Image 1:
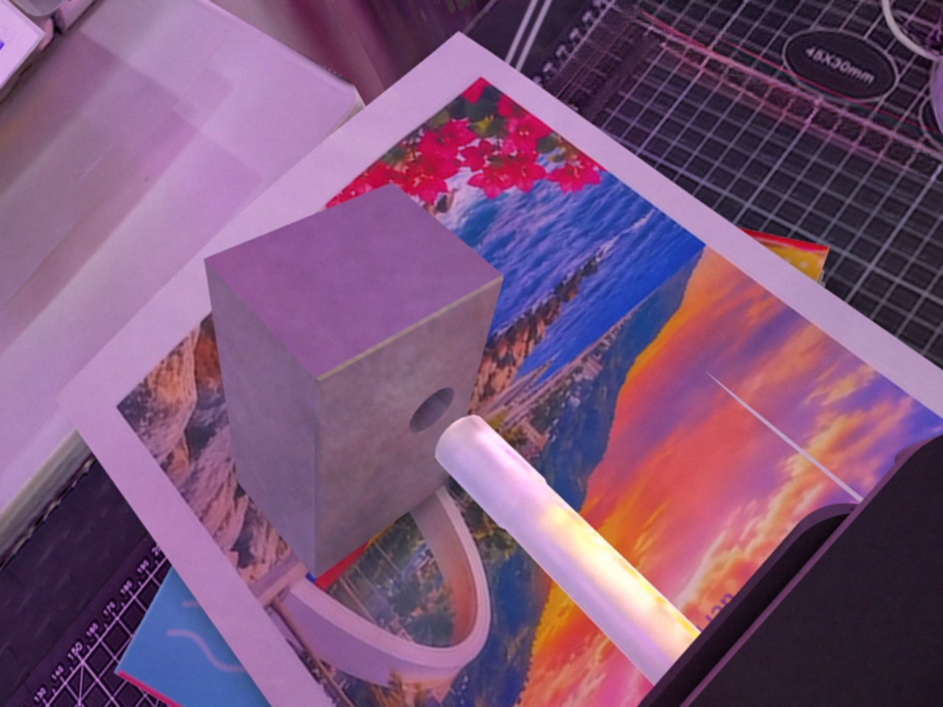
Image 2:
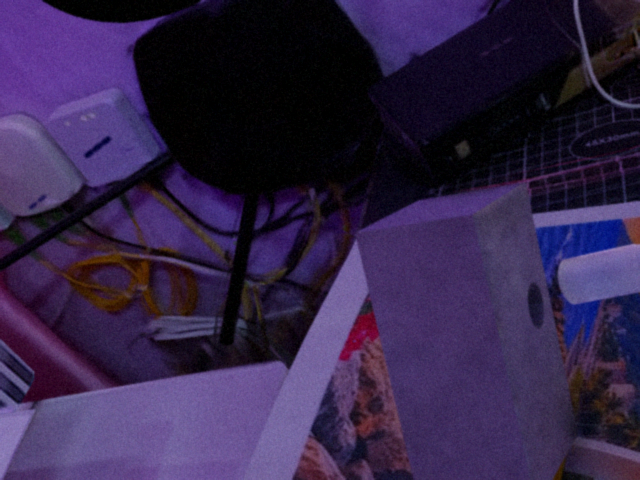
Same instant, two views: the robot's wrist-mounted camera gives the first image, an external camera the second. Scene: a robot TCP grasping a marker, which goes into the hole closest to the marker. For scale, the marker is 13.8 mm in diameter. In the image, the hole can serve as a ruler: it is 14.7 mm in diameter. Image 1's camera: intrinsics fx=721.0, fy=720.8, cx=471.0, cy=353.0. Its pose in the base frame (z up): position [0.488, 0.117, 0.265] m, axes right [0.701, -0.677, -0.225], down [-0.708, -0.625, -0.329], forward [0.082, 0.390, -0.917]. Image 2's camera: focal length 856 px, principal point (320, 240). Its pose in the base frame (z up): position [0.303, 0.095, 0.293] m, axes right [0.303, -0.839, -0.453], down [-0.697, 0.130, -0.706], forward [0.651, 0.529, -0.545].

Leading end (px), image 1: (455, 435)
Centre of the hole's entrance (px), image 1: (432, 410)
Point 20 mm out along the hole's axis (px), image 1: (487, 466)
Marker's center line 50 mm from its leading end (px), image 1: (619, 599)
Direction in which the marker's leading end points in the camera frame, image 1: [-0.64, -0.57, 0.52]
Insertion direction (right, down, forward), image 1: [-0.68, -0.62, 0.39]
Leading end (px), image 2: (565, 282)
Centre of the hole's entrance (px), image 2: (536, 305)
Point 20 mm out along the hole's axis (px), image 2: (599, 299)
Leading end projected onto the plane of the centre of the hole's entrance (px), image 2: (526, 286)
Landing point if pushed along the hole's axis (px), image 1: (420, 401)
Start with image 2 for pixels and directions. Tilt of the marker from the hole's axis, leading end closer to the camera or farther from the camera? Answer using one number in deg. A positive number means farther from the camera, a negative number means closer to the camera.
+5.8
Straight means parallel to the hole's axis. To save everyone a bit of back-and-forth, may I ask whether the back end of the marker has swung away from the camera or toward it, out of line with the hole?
Toward
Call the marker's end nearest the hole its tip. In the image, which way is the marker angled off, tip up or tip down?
Tip down
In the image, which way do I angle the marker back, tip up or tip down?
Tip up
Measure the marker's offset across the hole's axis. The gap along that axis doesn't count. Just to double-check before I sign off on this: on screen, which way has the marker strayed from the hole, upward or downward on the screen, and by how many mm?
Upward, 6.1 mm
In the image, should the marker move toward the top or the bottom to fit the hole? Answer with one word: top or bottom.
bottom
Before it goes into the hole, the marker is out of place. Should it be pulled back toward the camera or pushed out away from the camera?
Pushed out
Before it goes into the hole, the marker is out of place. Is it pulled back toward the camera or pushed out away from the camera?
Pulled back
